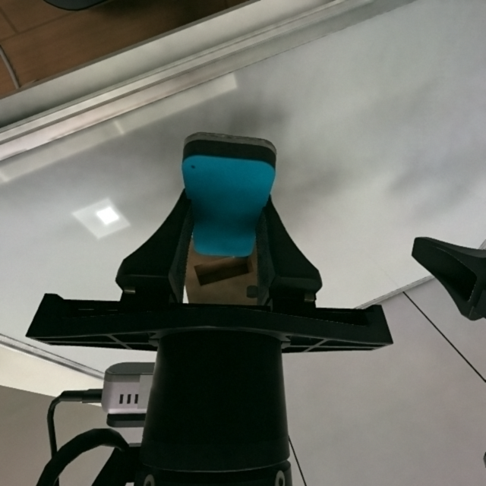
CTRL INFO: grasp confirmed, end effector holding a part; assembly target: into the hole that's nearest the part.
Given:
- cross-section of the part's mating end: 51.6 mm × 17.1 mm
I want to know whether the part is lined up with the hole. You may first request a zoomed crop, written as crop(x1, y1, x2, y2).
crop(140, 110, 390, 360)
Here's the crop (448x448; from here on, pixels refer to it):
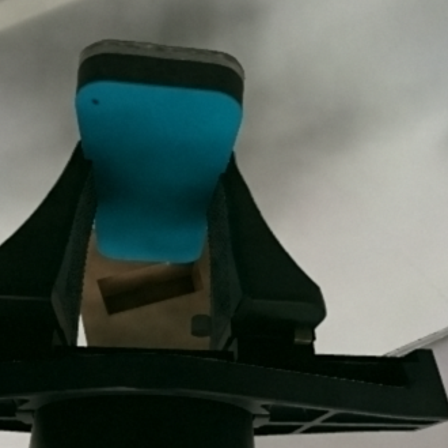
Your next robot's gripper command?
Turn the part 18 deg counterclockwise, as seen from its rear end. Shift the part 1 mm right and 12 mm closer to the camera. Then push it straight in.
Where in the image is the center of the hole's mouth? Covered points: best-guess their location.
(152, 284)
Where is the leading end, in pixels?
(150, 246)
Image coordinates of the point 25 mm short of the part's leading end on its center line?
(151, 220)
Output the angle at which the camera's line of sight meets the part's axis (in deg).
28
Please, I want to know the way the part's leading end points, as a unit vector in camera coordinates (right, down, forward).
[-0.10, 0.48, 0.87]
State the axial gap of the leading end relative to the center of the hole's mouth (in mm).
21
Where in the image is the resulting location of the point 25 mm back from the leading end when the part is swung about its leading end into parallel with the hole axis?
(150, 221)
